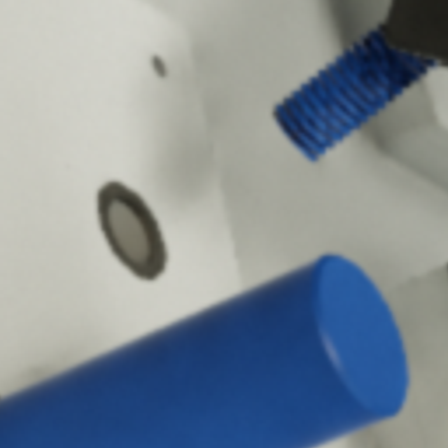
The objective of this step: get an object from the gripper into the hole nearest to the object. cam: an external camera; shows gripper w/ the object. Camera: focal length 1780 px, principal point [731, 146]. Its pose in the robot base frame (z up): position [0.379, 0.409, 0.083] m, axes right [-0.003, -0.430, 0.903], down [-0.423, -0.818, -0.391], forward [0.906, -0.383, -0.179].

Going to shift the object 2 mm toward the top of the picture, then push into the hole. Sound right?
Not yet. That move goes the wrong way. Tilt the object's rear end 13.5 degrees toward the bottom of the picture and 11.0 degrees nearer to the camera, pivoting on its leading end. Move the object 2 mm toward the bottom of the picture. Then guide it straight in.
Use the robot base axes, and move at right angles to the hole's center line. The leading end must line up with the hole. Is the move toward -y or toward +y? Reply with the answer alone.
-y
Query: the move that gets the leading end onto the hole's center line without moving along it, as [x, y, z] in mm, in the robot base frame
[-1.2, -2.2, 0.0]
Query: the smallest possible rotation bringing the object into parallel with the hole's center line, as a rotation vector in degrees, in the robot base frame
[10, -14, 0]
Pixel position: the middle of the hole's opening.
[132, 230]
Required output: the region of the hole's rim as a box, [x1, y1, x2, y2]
[109, 197, 155, 264]
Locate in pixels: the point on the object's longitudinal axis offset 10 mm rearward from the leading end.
[360, 82]
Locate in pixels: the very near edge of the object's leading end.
[285, 136]
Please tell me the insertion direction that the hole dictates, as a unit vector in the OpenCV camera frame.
[-0.90, 0.39, 0.18]
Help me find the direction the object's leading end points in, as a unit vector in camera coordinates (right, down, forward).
[-0.79, 0.62, 0.01]
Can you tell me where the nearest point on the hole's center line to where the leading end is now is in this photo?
[301, 154]
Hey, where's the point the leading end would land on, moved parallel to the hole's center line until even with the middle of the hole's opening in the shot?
[125, 211]
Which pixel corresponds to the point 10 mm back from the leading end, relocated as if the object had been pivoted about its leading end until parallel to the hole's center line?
[367, 100]
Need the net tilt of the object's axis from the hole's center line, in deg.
17.3 degrees
